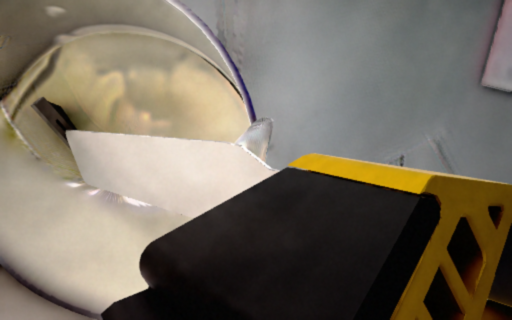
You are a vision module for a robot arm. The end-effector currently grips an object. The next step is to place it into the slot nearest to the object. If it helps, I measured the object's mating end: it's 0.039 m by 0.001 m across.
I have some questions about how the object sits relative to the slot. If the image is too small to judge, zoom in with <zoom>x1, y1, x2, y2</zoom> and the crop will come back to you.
<zoom>10, 100, 150, 240</zoom>
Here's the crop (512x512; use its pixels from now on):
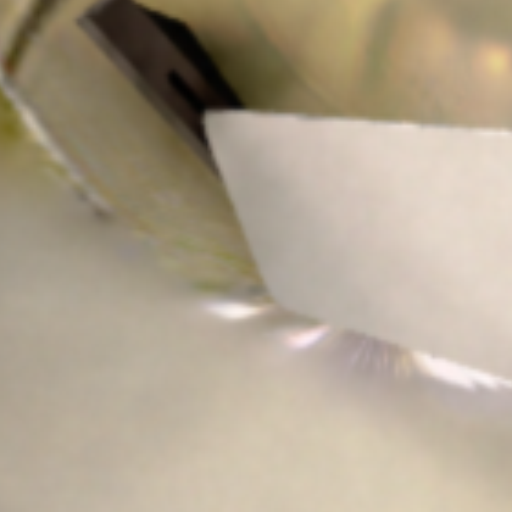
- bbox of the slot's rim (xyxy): [165, 69, 318, 237]
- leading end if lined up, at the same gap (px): (248, 155)
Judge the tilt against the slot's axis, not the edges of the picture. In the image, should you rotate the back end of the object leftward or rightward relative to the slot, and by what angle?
Leftward, 4°
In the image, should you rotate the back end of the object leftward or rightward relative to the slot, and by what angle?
Leftward, 4°
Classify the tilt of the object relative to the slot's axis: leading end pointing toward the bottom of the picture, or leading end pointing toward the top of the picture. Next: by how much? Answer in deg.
2° up
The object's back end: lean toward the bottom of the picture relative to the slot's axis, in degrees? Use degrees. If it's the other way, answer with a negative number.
2
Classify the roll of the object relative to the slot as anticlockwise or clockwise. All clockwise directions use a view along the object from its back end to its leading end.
clockwise
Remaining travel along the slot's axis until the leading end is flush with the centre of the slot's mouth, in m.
Unclear from nearly end-on: about 0.0000 to 0.0330 m. A side view would settle it.
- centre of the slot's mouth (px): (243, 155)
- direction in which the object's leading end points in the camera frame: [-0.55, -0.07, 0.83]
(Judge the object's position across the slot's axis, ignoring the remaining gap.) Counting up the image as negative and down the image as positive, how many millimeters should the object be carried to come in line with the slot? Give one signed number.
-9.4 mm
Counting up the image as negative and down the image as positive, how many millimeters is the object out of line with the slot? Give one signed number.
+9.4 mm
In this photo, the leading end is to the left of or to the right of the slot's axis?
left
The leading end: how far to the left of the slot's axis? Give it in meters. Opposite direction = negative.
0.0023
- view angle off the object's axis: 17°
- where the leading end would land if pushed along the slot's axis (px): (231, 206)
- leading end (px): (236, 207)
